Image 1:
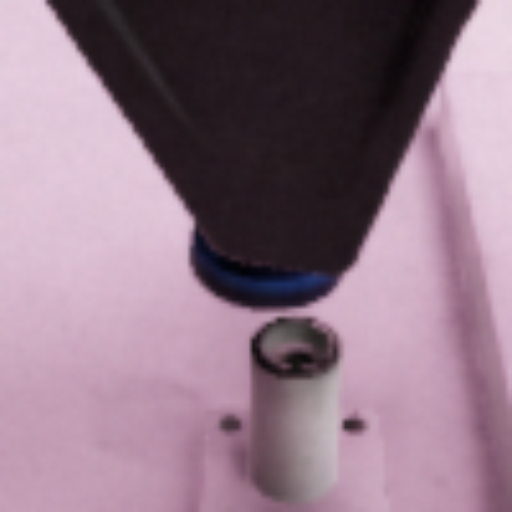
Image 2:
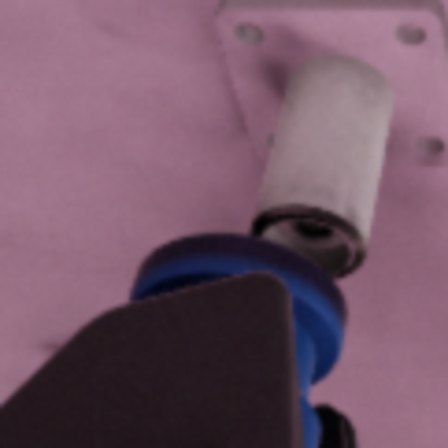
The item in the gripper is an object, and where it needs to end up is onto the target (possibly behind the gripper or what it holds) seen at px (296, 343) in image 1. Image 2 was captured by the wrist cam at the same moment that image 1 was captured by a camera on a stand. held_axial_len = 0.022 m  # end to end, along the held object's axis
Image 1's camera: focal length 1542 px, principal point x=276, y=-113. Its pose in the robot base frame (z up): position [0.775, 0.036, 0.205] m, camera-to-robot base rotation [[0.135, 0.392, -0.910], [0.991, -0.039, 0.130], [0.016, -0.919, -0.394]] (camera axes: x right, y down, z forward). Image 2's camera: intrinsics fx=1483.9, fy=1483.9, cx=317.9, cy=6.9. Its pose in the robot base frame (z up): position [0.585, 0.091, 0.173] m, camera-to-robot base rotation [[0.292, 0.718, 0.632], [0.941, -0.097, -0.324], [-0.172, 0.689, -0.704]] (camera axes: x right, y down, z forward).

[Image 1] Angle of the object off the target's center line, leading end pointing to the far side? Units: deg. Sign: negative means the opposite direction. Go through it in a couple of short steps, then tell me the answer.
If it were straight, the object would be seen about 53° from end-on
It's seen about 54° from end-on
Its tail end leans 54 - 53 = 1° to the far side, so its leading end points to the near side
Answer: -1
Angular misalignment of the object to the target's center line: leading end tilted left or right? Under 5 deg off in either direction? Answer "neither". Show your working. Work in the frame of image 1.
Leading end at x=267, y=264
10 mm back along its center line: x=272, y=171
If it were straight, that would be at x=269, y=172
The difference has a component of 3.5 px right
At about 11.21 px/mm, that's 3.5 / 11.21 = 0.3 mm
Its tail end leans asin(0.3 / 10) = 2° that way, so its leading end points left
Answer: neither
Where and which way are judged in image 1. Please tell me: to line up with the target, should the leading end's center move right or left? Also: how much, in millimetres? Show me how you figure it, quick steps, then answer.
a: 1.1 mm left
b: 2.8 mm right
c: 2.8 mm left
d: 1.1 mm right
Leading end at x=267, y=264, target at x=296, y=343
Gap along the axis ≈ 6.4 mm
Pushed straight on, it lands at x=266, y=321
Its miss has a component of 30.1 px left
Scale that way ≈ 10.82 px/mm
Offset = 30.1 / 10.82 = 2.8 mm
Answer: b
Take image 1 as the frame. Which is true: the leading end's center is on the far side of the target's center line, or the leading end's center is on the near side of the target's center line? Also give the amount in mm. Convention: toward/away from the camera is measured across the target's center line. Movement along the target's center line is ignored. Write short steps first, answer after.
Image 1: leading end at x=267, y=264, target at x=296, y=343
Image 2: leading end at x=242, y=296, target at x=306, y=248
Let g be the gap along the axis, d the offset away from image 1's camera, and s the offset to the right in image 1
s ≈ -2.8 mm
In image 1 it looks 6.8 mm out along the axis: 0.77 g + 0.64 d + 0.01 s = 6.8
In image 2 it looks 4.0 mm out along the axis: 0.81 g - 0.56 d - 0.16 s = 4.0
Solving: g = 6.4 mm, d = 2.9 mm
Answer: 2.9 mm to the far side
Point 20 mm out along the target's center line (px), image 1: x=301, y=157
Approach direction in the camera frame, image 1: [-0.02, 0.92, 0.39]
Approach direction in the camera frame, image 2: [0.17, -0.69, 0.70]
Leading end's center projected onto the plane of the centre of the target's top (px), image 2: x=261, y=220
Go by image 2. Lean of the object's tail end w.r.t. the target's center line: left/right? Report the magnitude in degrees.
1 deg right
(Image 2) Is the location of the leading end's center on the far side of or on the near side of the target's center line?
Near side
